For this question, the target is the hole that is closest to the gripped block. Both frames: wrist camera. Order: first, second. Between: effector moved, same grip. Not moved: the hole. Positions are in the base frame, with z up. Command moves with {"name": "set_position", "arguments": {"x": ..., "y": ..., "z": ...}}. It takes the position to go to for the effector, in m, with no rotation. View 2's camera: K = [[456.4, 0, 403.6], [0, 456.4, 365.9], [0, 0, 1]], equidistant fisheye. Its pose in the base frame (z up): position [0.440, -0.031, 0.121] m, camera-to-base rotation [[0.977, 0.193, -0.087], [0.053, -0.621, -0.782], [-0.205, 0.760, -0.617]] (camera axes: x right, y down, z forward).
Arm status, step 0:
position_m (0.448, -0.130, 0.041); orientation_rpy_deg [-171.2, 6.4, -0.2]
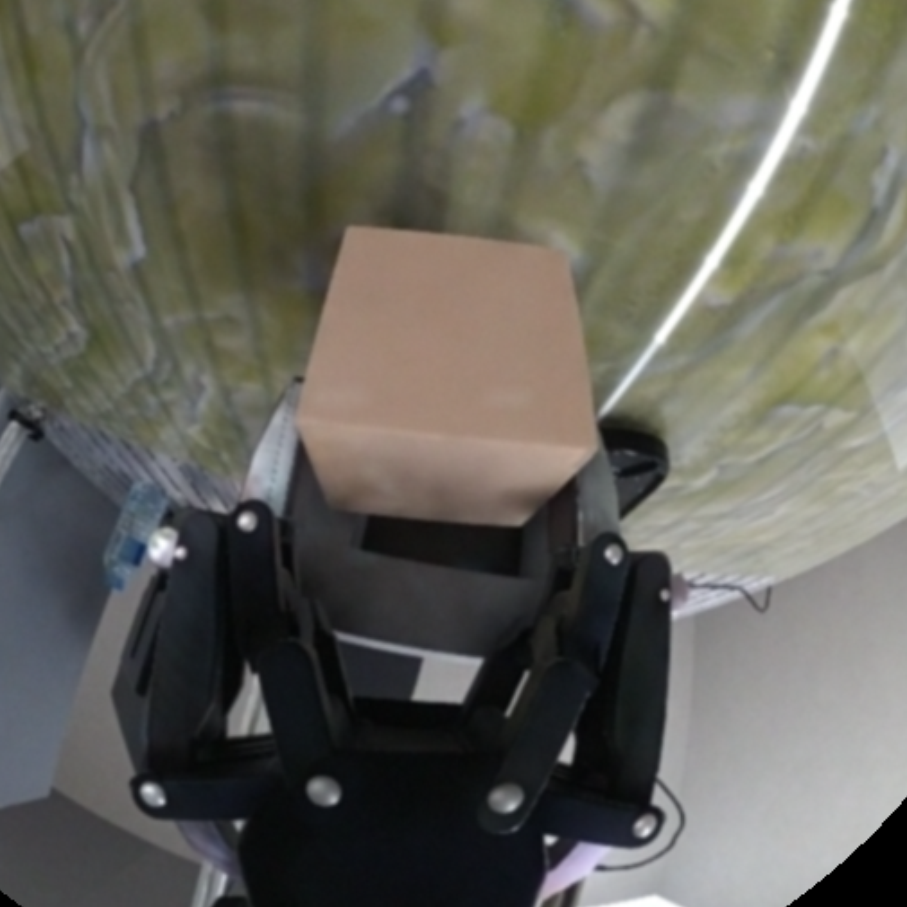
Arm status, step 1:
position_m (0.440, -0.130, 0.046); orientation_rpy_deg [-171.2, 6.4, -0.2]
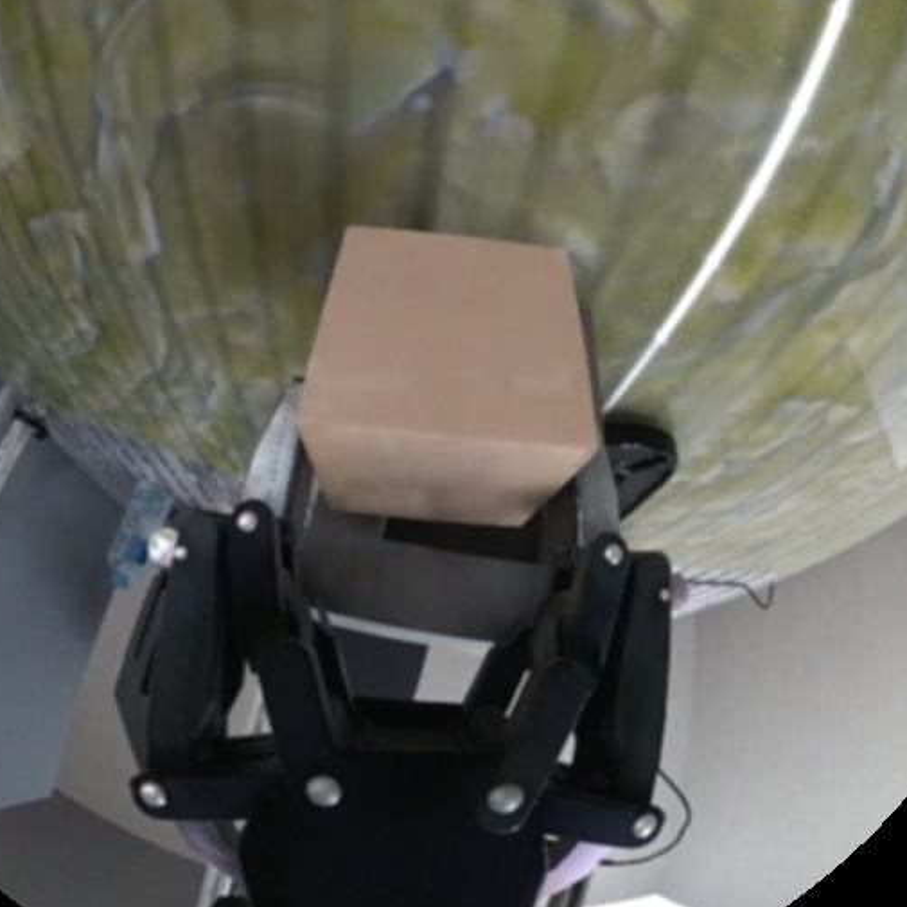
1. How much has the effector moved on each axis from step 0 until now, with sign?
(-0.008, 0.000, 0.005)
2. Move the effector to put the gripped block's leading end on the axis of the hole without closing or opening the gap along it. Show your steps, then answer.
Now at (0.440, -0.130, 0.046)
Move by (0.021, 0.000, 0.007)
x: 0.440 + 0.021 = 0.461
y: -0.130 + 0.000 = -0.130
z: 0.046 + 0.007 = 0.053
Final answer: {"name": "set_position", "arguments": {"x": 0.461, "y": -0.130, "z": 0.053}}
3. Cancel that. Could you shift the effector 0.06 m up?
{"name": "set_position", "arguments": {"x": 0.440, "y": -0.130, "z": 0.106}}
